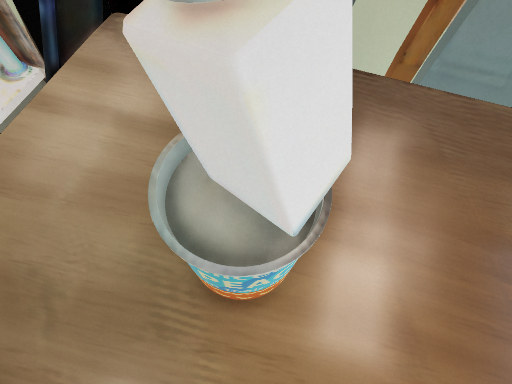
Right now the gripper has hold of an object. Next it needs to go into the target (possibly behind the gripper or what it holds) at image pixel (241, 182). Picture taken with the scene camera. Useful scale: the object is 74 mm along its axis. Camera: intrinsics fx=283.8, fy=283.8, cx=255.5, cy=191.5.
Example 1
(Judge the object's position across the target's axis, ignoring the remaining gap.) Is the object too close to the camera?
No.
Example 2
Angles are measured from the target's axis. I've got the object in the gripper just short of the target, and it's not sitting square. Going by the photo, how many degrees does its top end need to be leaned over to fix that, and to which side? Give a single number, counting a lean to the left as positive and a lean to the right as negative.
-14°
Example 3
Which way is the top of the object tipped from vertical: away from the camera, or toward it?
toward
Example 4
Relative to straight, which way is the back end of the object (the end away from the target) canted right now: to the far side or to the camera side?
Camera side
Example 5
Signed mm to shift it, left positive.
12.6 mm
